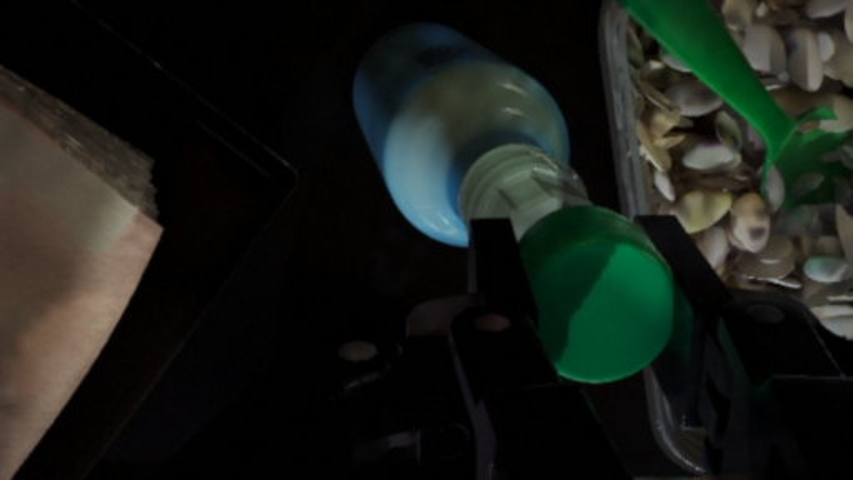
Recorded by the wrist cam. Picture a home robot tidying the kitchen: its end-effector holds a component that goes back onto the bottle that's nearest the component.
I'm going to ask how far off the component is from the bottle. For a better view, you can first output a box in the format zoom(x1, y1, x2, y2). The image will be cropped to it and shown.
zoom(450, 140, 690, 380)
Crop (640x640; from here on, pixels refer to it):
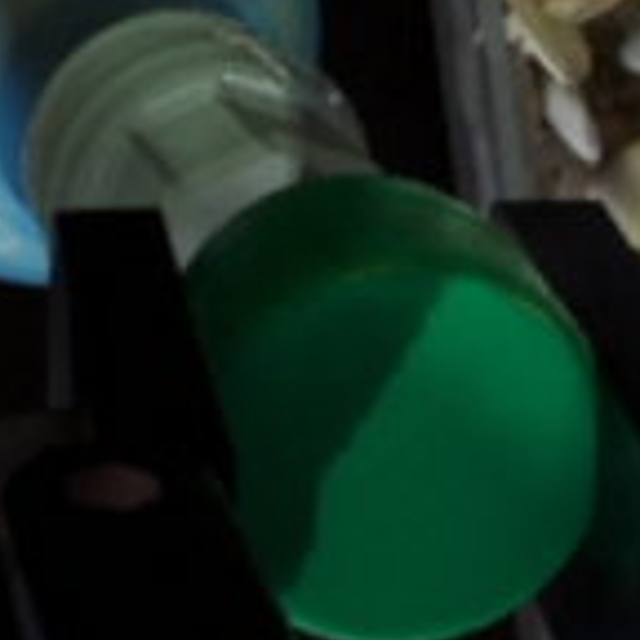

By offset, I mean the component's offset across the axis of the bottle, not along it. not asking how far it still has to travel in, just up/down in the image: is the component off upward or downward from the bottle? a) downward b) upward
a

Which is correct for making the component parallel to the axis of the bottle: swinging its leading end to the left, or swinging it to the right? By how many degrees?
7° left

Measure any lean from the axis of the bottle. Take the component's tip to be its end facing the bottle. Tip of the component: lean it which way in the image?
Left

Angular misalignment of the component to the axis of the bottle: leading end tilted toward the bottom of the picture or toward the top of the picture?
Down

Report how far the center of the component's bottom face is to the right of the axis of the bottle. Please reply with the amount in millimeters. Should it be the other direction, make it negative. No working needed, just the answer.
+1

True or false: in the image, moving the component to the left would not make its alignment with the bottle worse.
True
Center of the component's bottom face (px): (345, 357)
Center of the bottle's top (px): (274, 275)
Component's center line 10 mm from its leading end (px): (375, 410)
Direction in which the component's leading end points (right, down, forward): [-0.03, -0.29, 0.96]
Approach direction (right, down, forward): [-0.16, -0.32, 0.93]
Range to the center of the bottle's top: 17.6 cm
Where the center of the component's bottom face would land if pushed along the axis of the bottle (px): (289, 293)
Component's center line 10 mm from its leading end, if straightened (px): (396, 415)
